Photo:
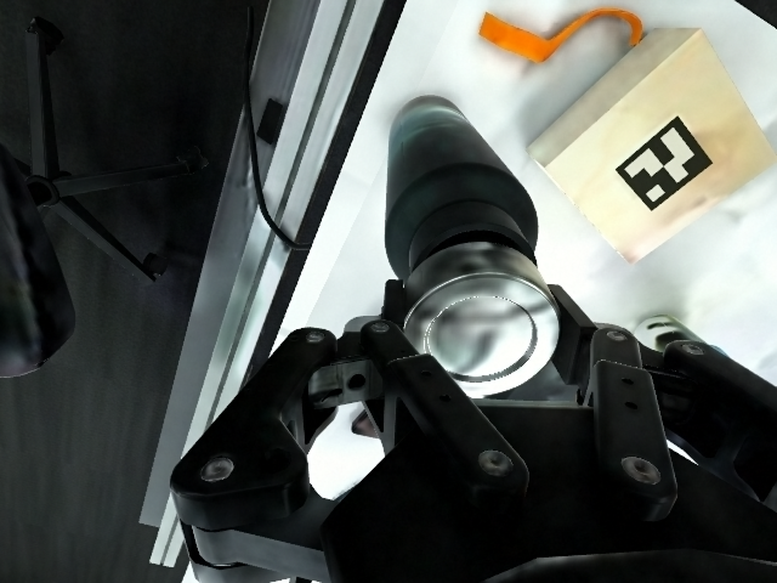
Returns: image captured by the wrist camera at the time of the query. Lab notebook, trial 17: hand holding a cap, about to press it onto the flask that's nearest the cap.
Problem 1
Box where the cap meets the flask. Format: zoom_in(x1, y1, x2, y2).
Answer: zoom_in(340, 170, 590, 420)
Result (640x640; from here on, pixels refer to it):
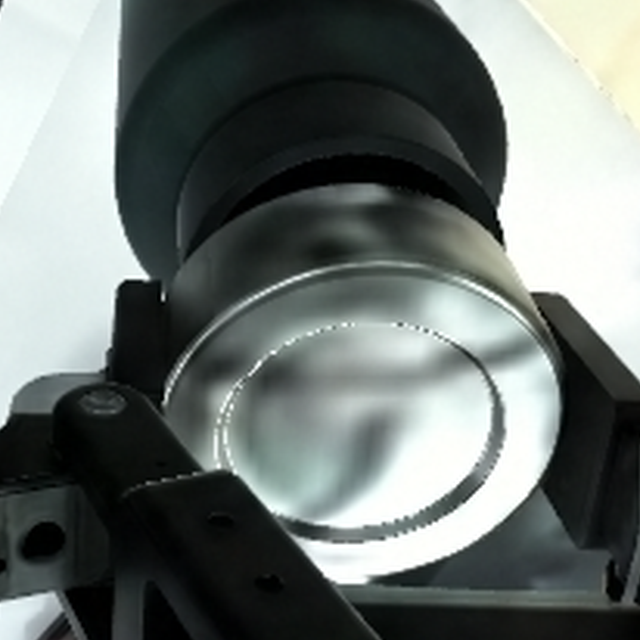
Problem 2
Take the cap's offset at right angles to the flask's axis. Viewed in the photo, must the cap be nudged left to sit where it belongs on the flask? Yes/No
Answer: No
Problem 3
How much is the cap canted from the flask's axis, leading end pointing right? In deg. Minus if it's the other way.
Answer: 1
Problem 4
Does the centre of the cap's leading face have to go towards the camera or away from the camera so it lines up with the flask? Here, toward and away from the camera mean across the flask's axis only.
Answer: towards
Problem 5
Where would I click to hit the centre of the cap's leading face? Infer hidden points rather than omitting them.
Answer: (336, 347)
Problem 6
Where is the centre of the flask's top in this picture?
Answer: (342, 285)
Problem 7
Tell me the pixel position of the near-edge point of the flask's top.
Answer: (301, 142)
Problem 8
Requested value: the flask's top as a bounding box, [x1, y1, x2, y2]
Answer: [182, 135, 508, 413]
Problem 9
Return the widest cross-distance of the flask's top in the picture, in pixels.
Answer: 330
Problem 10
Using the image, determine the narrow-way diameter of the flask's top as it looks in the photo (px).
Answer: 275
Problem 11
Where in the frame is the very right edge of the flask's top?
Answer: (507, 237)
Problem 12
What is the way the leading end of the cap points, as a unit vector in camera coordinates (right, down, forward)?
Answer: [0.02, -0.55, 0.83]
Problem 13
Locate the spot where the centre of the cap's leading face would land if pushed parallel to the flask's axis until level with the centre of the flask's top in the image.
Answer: (334, 338)
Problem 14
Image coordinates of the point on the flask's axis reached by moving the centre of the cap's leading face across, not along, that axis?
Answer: (345, 294)
